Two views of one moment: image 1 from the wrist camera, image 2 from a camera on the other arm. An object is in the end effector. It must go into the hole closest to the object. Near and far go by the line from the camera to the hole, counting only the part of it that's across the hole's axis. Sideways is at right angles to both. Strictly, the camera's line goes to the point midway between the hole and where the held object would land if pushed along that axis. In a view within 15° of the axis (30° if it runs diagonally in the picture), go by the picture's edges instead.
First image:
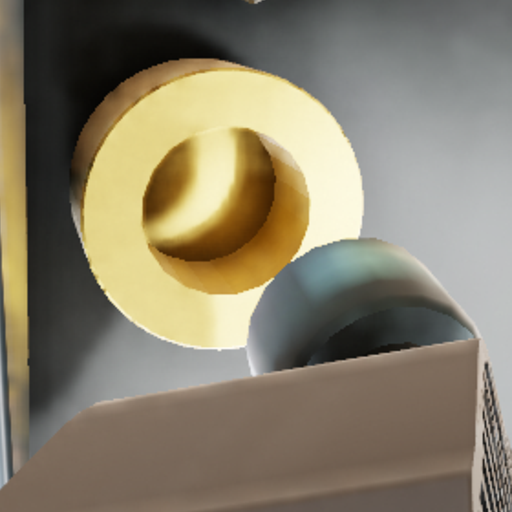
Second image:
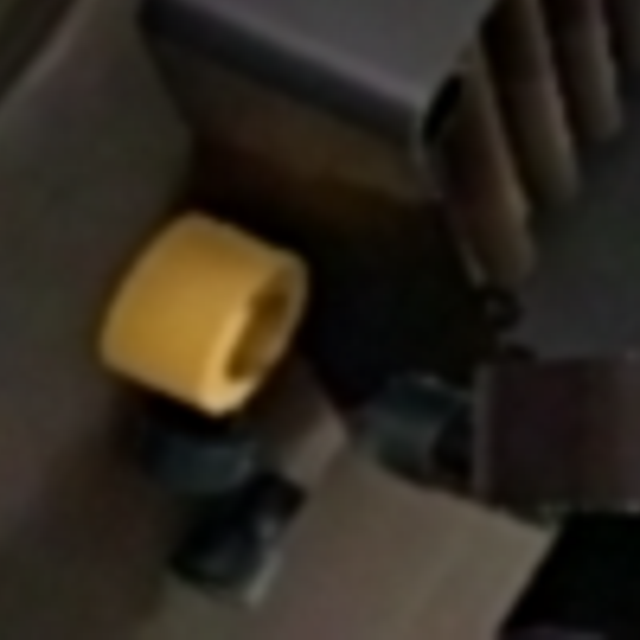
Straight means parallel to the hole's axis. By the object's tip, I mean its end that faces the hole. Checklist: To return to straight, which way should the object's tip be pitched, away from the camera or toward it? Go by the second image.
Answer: The tip should be pitched 12° toward the camera.

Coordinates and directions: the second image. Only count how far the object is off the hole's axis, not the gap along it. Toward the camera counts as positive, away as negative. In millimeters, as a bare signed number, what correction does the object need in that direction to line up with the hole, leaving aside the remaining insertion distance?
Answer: -7.2

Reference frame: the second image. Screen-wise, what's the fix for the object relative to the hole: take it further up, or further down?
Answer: Take it further up on the screen.

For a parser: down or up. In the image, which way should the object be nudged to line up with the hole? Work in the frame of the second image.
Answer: up
